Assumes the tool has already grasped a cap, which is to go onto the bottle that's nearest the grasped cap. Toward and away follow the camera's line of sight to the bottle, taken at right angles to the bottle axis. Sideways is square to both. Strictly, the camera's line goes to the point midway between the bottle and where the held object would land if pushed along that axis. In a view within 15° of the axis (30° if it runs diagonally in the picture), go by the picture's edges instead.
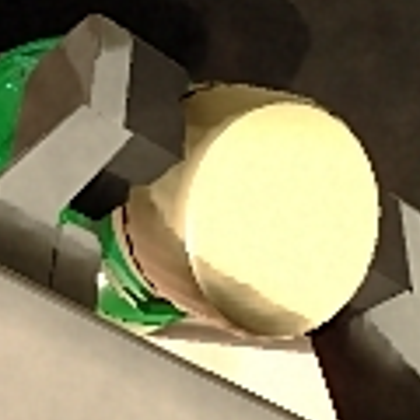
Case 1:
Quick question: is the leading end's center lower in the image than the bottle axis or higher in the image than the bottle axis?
higher
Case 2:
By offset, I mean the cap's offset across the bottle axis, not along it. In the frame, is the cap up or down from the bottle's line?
It's up from the line in the frame.
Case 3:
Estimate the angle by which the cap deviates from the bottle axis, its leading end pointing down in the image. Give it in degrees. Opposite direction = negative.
0
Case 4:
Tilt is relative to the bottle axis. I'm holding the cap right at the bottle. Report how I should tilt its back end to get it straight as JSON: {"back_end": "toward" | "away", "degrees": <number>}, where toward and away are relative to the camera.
{"back_end": "toward", "degrees": 13}
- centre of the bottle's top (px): (185, 228)
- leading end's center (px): (212, 194)
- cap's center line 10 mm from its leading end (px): (250, 206)
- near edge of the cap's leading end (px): (116, 162)
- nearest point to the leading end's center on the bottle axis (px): (197, 232)
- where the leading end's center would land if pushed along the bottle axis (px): (199, 191)
